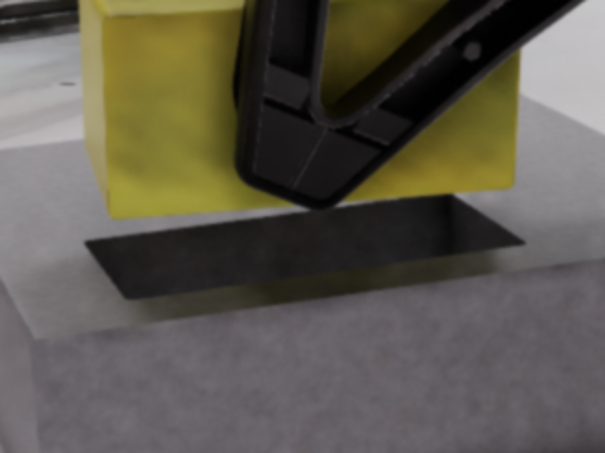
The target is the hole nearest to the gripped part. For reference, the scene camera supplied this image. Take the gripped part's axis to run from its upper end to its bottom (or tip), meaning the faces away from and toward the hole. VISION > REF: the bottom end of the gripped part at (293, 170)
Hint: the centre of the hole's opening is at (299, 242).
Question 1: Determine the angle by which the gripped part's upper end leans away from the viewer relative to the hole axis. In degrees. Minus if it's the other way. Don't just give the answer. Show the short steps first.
If it were straight, the gripped part would be seen about 75° from end-on
It's seen about 70° from end-on
Its upper end leans 75 - 70 = 5° toward the viewer, so its bottom points away from the viewer
Final answer: -5

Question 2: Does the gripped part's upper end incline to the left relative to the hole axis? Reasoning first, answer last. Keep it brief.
Bottom at (293, 170)
10 mm back along its center line: (293, 104)
If it were straight, that would be at (289, 103)
The difference has a component of 3.5 px to the right
At about 6.97 px/mm, that's 3.5 / 6.97 = 0.5 mm
Its upper end leans asin(0.5 / 10) = 3° that way, so its bottom points to the left
Final answer: No

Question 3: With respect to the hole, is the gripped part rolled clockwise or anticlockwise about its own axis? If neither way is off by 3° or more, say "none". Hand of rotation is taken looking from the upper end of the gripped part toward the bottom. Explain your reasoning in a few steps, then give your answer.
Across its bottom, its midline runs from (95, 185) to (484, 155)
Matched to the hole, that would run from (98, 191) to (479, 150)
So it's rolled about 5° clockwise
Final answer: Clockwise

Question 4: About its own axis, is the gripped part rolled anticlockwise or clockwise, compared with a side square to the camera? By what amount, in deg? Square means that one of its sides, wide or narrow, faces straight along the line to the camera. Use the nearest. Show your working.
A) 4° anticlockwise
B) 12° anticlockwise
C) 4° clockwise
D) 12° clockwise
Across its bottom, its midline runs from (95, 185) to (484, 155)
Square to the camera, that would run from (95, 170) to (493, 170)
So it's rolled about 12° anticlockwise
Final answer: B

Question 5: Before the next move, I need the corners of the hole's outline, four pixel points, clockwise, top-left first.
(82, 241), (449, 191), (529, 244), (126, 300)

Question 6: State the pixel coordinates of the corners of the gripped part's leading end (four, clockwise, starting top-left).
(83, 150), (455, 123), (516, 191), (109, 222)

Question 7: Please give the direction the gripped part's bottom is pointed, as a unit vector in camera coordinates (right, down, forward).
[0.02, 0.92, 0.38]

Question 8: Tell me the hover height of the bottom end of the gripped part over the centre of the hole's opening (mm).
10.3 mm

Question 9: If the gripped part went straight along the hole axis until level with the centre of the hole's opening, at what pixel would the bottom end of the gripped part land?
(296, 237)
